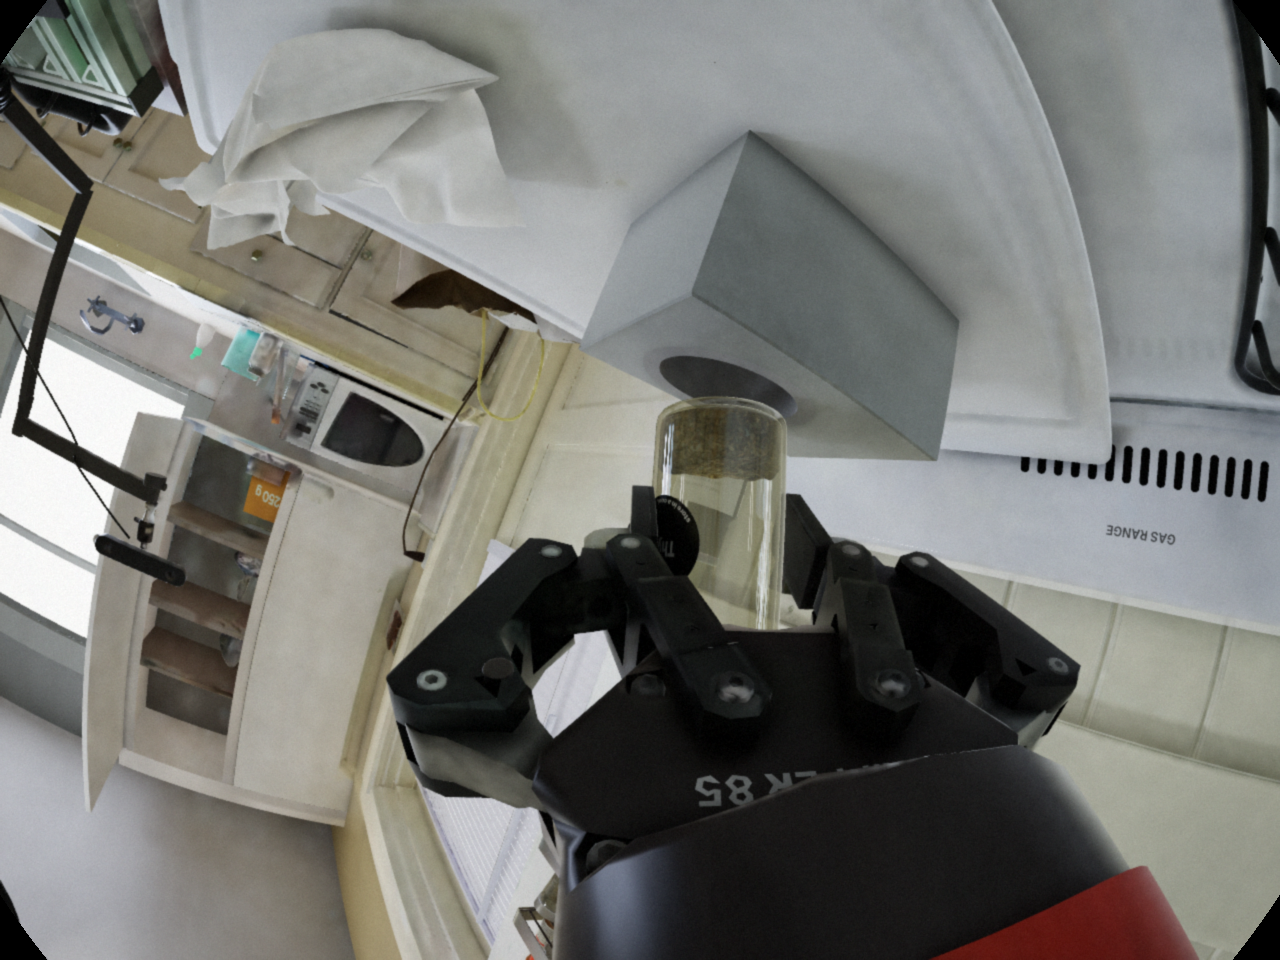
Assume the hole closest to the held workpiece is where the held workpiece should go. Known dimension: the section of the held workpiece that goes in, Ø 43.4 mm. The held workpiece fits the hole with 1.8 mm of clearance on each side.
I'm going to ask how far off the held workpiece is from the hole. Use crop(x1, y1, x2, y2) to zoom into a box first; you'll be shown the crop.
crop(460, 310, 910, 760)
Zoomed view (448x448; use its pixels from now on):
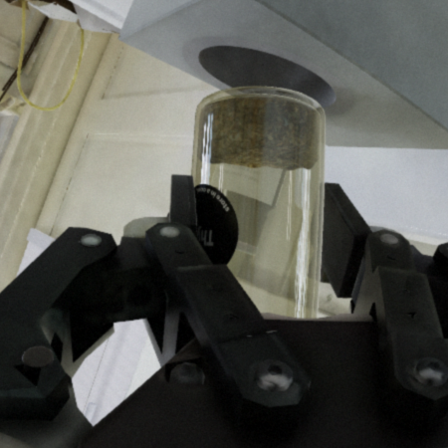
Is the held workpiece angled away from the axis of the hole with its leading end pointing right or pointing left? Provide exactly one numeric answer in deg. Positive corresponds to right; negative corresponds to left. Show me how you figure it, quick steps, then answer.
Leading end at x=260, y=102
50 mm back along its center line: x=253, y=254
If it were straight, that would be at x=213, y=246
The difference has a component of 40.4 px right
At about 3.12 px/mm, that's 40.4 / 3.12 = 12.9 mm
Its rear end leans asin(12.9 / 50) = 15° that way, so its leading end points left
Answer: -15
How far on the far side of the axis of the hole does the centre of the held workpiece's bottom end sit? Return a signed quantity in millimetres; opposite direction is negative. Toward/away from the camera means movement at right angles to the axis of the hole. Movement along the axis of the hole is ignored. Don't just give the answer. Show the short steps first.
Leading end at x=260, y=102, hole at x=266, y=79
Gap along the axis ≈ 6.5 mm
Pushed straight in, it lands at x=266, y=85
Its miss has a component of 5.5 px away from the camera
Scale that way ≈ 0.94 px/mm
Offset = 5.5 / 0.94 = 5.9 mm
Answer: 5.9
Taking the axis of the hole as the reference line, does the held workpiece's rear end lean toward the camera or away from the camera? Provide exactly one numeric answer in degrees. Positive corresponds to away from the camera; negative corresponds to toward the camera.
-2
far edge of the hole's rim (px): x=260, y=98
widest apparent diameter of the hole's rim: 143 px
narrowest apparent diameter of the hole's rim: 46 px
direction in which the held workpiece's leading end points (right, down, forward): [0.07, -0.98, 0.16]
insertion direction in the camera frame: [0.33, -0.94, 0.11]
